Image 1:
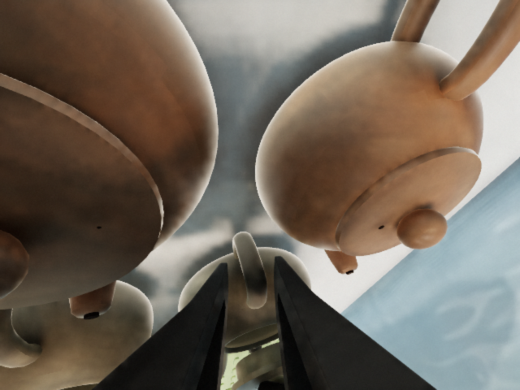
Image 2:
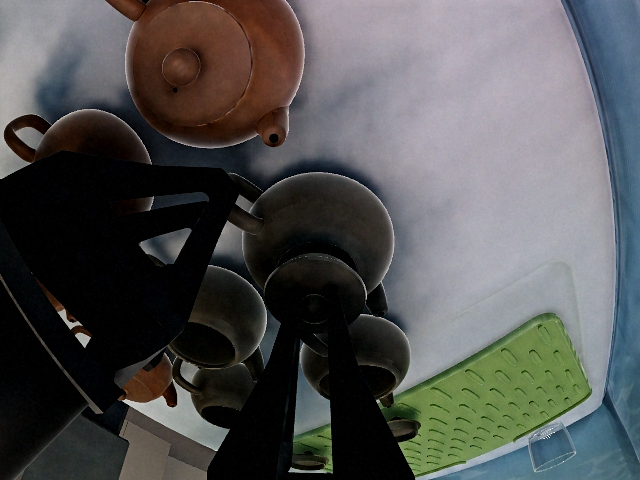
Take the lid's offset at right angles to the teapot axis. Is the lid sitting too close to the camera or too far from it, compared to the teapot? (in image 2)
Too close
